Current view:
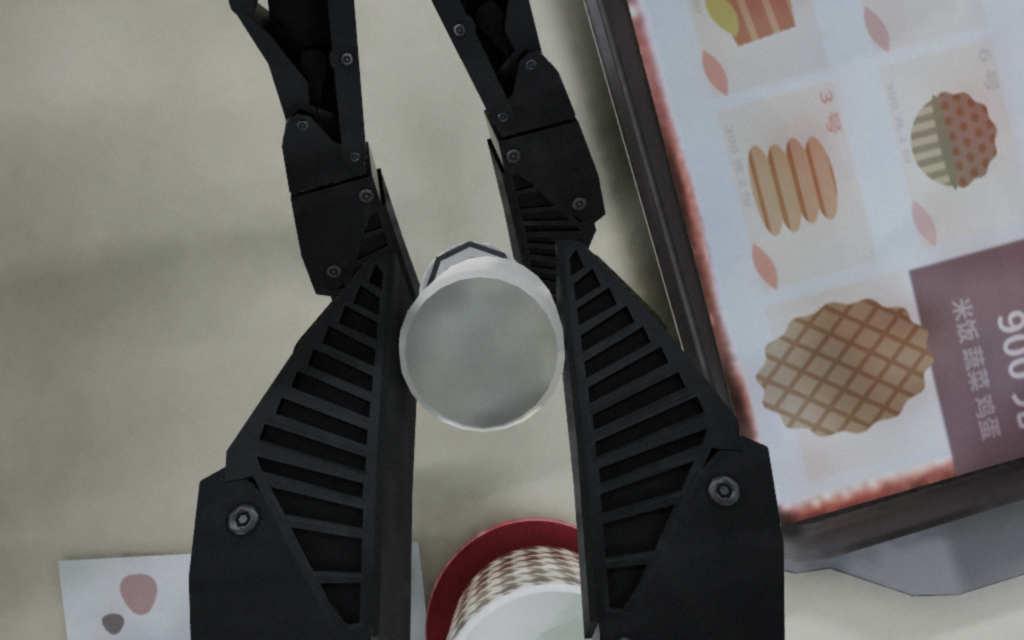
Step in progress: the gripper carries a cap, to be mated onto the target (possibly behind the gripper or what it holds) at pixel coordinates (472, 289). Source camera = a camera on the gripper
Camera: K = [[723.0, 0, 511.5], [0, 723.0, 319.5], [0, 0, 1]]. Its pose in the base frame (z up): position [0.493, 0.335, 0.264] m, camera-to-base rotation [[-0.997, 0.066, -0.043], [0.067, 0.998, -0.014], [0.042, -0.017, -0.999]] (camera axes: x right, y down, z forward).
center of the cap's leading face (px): (488, 327)
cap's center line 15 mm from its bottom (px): (484, 341)
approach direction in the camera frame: [-0.04, 0.02, 1.00]
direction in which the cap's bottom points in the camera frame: [0.02, -0.17, 0.99]

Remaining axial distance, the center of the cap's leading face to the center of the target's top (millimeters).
Can't tell exactly when looking along the axis: about 32 to 51 mm. A look from the side would help.
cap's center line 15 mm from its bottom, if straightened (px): (489, 326)
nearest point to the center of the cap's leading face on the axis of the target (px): (471, 279)
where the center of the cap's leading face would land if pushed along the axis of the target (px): (487, 328)

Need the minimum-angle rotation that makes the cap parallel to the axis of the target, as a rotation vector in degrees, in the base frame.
[11, -4, 0]

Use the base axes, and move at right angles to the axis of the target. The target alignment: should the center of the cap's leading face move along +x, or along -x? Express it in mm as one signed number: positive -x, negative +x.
-3.0

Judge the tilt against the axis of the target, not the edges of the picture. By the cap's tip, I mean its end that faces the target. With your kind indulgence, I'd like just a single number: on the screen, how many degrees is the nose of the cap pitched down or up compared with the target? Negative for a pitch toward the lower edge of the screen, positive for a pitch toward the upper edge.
+11°

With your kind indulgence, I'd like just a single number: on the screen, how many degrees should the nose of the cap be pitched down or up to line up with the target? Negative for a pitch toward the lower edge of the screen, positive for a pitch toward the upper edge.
-11°

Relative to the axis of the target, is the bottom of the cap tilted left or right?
right

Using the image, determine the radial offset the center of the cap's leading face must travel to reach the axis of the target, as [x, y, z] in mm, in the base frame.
[3.0, -10.4, 0.0]

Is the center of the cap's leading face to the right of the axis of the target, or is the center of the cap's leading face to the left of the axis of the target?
right

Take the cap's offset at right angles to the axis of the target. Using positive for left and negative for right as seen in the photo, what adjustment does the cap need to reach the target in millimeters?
+3.7 mm

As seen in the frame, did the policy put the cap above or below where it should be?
Below

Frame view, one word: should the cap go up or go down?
up
